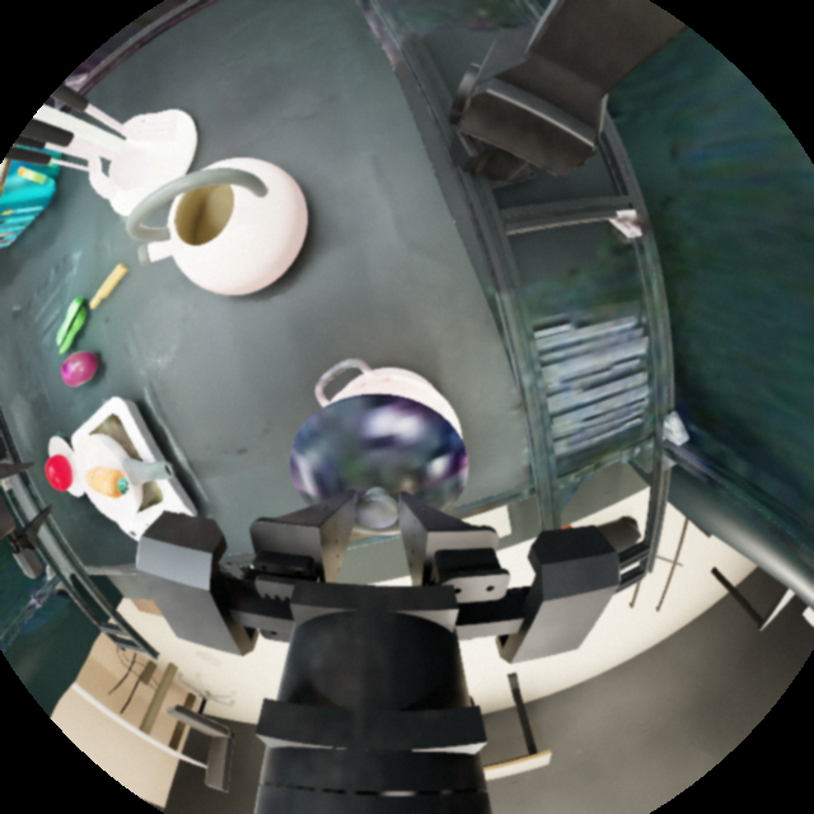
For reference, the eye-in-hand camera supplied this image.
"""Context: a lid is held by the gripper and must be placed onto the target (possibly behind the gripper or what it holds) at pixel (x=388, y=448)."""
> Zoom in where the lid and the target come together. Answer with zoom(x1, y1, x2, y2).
zoom(280, 320, 570, 610)
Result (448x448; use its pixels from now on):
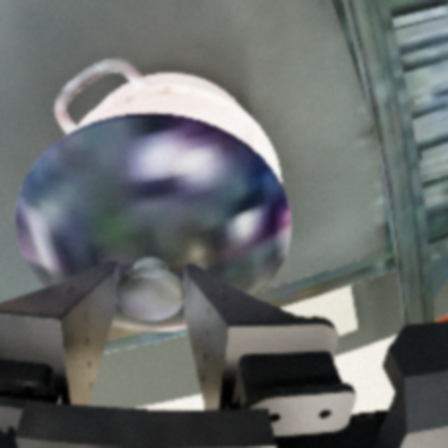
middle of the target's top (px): (168, 197)
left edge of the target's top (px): (54, 189)
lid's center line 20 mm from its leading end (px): (151, 271)
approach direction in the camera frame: [-0.04, -0.30, 0.95]
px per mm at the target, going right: 2.1
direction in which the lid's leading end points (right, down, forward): [-0.04, -0.46, 0.88]
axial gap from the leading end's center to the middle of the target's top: 39.6 mm
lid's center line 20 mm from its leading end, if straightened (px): (150, 264)
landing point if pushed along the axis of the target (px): (156, 198)
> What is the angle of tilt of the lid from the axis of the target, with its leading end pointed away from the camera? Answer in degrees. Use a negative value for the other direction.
-10
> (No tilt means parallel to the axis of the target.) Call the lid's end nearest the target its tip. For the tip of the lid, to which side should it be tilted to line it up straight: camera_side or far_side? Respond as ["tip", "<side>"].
["tip", "far_side"]
